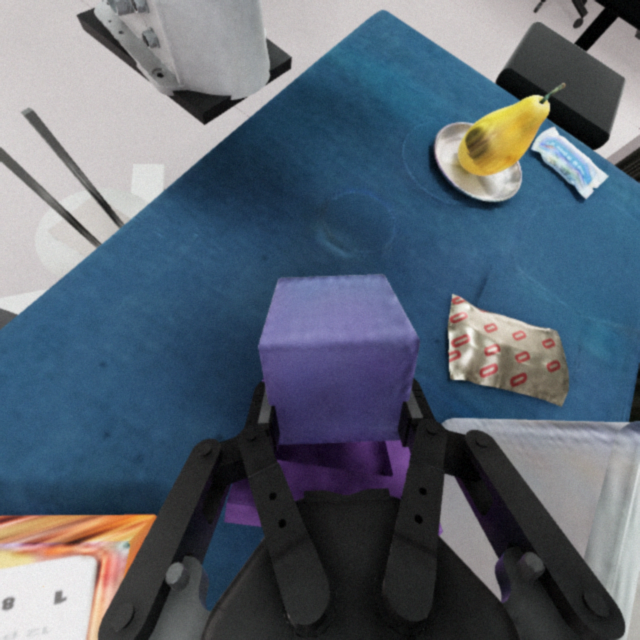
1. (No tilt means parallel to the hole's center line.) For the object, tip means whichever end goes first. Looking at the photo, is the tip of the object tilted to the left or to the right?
To the right.
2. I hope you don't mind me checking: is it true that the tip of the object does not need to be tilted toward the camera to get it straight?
No
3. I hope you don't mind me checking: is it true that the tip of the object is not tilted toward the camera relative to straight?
Yes
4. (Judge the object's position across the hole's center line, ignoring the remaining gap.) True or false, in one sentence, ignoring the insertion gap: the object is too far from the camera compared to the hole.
True, it is too far from the camera.
